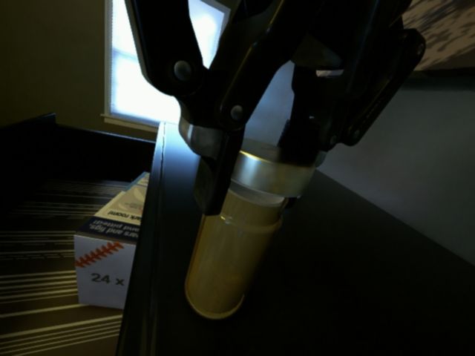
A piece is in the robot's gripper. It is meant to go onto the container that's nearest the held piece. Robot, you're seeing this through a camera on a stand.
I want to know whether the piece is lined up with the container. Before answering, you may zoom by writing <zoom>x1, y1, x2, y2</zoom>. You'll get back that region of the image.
<zoom>170, 120, 350, 300</zoom>
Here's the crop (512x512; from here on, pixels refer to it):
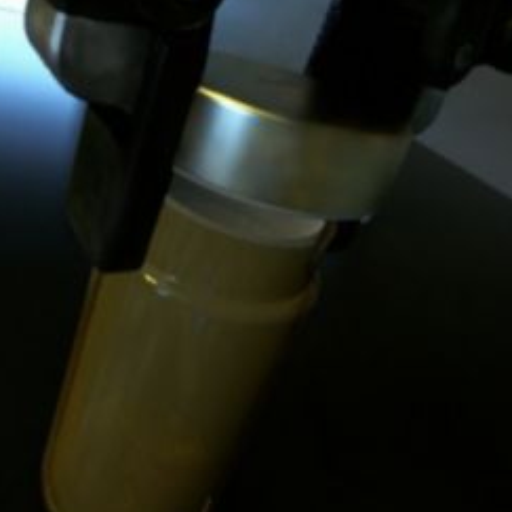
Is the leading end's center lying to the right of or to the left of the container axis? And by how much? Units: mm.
right, 2 mm
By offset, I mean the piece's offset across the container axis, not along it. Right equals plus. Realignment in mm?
-2 mm
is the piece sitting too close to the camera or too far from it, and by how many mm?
too close to the camera, 3 mm
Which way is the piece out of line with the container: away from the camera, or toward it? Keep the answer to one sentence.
It is out of line toward the camera.
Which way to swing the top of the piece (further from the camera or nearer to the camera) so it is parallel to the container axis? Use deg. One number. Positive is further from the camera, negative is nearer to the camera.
-2
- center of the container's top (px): (217, 235)
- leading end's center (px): (256, 155)
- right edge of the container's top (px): (320, 275)
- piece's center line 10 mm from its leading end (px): (274, 101)
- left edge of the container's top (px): (119, 196)
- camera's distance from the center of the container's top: 10.0 cm
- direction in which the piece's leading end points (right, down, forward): [-0.26, 0.90, 0.35]
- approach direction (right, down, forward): [-0.29, 0.88, 0.38]
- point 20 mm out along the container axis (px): (251, 143)
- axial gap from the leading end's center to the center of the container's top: 19 mm
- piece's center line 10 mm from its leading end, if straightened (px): (276, 102)
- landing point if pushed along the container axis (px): (222, 246)
